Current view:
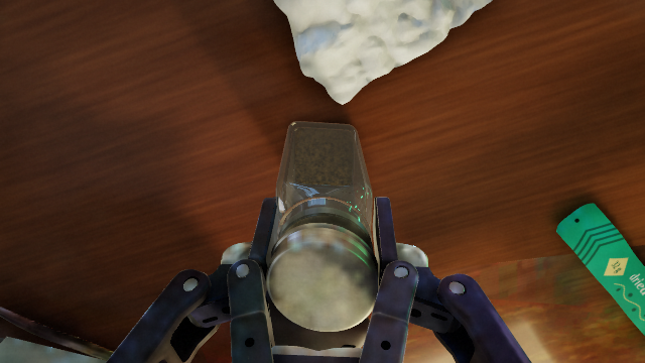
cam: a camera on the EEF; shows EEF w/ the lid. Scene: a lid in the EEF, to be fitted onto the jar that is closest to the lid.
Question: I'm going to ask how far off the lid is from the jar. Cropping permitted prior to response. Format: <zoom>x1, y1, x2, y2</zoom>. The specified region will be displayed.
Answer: <zoom>210, 190, 380, 360</zoom>
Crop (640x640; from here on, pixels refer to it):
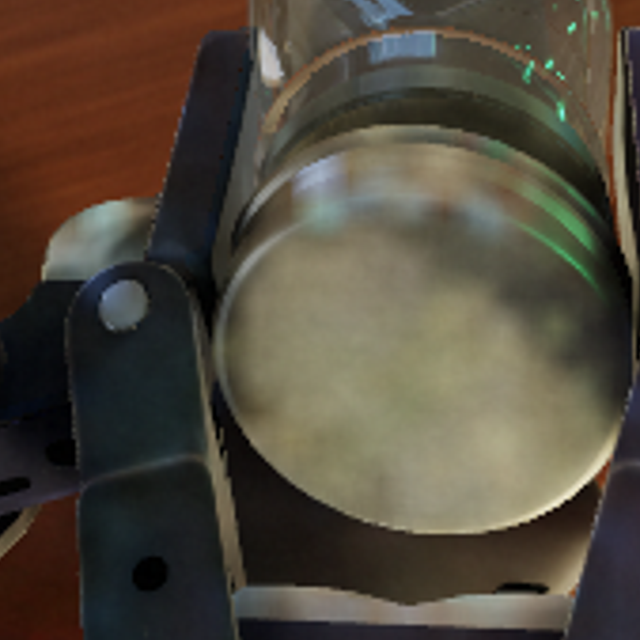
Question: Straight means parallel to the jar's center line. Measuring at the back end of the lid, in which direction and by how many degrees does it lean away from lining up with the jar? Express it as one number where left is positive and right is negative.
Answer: +4.8°
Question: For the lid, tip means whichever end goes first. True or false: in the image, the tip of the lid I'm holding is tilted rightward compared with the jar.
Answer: True
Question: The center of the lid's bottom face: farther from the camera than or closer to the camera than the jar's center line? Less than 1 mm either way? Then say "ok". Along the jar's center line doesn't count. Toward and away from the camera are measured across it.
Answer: Farther
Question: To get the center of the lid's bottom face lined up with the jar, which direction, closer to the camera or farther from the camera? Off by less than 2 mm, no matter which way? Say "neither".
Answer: Closer
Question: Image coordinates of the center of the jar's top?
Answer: (433, 255)
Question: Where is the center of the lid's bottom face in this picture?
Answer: (431, 302)
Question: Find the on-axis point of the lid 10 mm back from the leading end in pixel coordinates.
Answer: (426, 364)
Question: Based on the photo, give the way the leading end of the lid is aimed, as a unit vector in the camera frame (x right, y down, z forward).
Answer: [0.05, -0.43, 0.90]
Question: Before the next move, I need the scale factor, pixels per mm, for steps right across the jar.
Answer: 8.9
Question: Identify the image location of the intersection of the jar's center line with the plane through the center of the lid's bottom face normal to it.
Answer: (434, 270)
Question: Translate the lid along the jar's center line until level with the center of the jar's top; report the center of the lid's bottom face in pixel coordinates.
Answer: (430, 287)
